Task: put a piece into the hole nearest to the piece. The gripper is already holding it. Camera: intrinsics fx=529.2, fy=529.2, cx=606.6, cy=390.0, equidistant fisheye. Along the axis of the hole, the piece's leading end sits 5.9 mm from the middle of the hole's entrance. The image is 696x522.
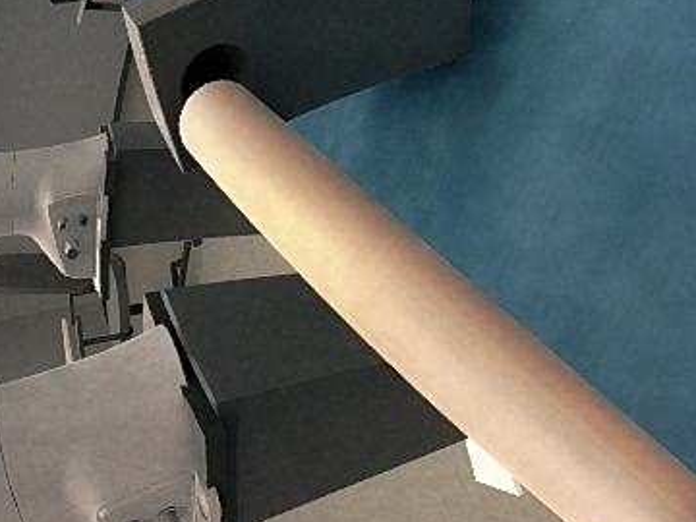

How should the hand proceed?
Swing the piece's tail end 4° left and 16° up in the image, pivoting on its leading end. Move the piece 4.7 mm right and 1.0 mm up in the image. Then slide it straight in.

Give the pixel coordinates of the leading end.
(206, 109)

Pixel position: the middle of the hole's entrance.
(218, 83)

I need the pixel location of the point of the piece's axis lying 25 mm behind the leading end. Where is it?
(267, 172)

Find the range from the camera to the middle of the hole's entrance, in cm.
11.6 cm

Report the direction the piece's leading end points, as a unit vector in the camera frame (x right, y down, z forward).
[-0.75, -0.66, 0.01]

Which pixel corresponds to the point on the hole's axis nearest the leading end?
(225, 89)
